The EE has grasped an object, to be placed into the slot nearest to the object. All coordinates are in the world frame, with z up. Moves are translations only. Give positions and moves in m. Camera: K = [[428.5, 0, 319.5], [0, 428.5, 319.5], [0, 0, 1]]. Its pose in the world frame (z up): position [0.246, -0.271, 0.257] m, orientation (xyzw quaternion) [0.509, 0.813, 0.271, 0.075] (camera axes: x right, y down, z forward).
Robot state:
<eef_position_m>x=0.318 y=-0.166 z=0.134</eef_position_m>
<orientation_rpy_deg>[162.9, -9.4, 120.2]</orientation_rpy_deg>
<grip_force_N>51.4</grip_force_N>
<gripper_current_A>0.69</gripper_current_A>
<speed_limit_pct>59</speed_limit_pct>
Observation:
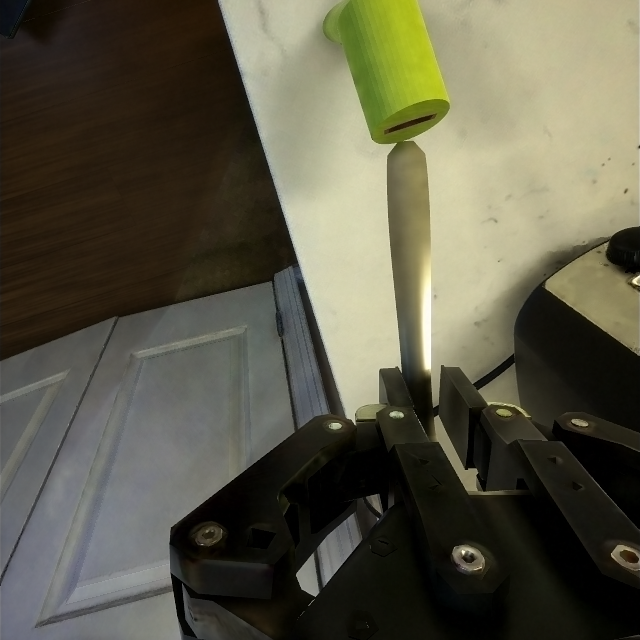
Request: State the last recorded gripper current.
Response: 0.69 A

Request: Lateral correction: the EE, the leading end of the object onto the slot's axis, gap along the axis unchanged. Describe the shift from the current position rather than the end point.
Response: x=-0.003 y=0.003 z=0.001
